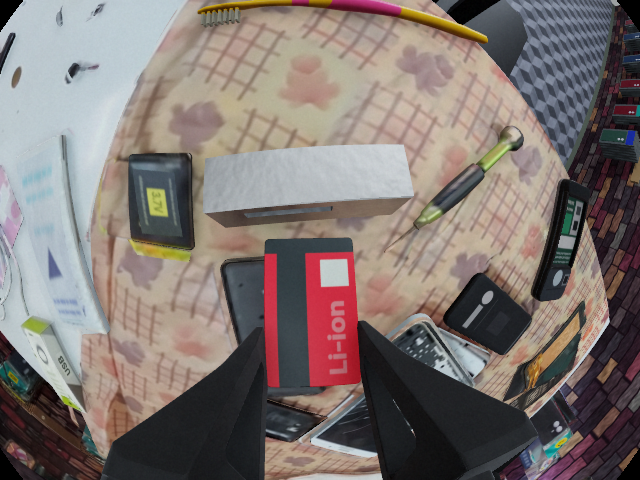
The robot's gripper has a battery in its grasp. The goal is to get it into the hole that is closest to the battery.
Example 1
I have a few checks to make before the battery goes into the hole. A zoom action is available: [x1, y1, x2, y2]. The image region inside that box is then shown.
[170, 160, 430, 420]
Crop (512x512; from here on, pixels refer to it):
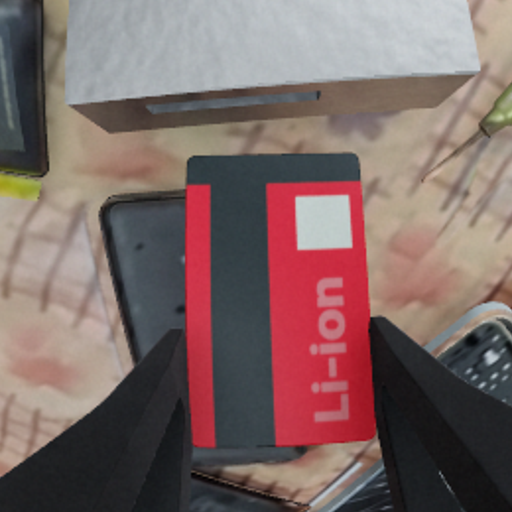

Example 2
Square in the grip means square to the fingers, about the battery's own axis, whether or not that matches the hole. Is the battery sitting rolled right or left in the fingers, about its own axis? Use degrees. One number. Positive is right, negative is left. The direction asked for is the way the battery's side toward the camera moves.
1

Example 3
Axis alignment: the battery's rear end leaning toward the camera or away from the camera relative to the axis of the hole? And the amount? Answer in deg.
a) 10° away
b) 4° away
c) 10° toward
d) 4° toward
c

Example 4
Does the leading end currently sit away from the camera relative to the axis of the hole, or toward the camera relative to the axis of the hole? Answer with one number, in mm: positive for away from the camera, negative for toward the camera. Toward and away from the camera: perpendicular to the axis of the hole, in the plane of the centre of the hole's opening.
0
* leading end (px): [272, 157]
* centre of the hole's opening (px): [233, 102]
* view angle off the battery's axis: 71°
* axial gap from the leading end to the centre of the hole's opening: 14 mm
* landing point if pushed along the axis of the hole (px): [268, 99]
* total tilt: 10°
